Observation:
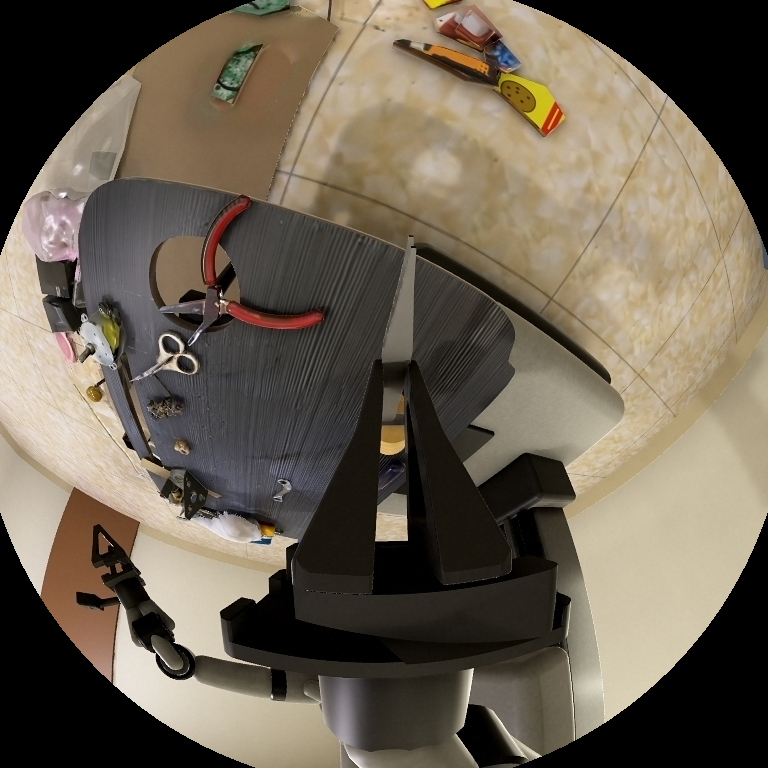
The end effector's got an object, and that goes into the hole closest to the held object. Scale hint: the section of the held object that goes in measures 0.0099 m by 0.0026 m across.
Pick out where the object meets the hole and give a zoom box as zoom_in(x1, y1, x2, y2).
zoom_in(330, 350, 430, 450)
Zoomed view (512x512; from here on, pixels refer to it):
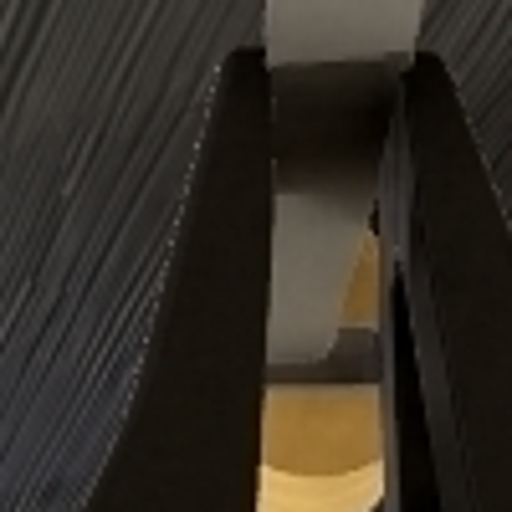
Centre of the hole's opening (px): [316, 356]
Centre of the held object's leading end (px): [292, 350]
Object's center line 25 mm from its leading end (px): [305, 261]
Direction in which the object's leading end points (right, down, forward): [-0.04, 0.46, 0.89]
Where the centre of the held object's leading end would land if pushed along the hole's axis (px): [292, 351]

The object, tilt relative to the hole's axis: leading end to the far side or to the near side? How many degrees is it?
4° to the near side

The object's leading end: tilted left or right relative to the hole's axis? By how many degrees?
0°
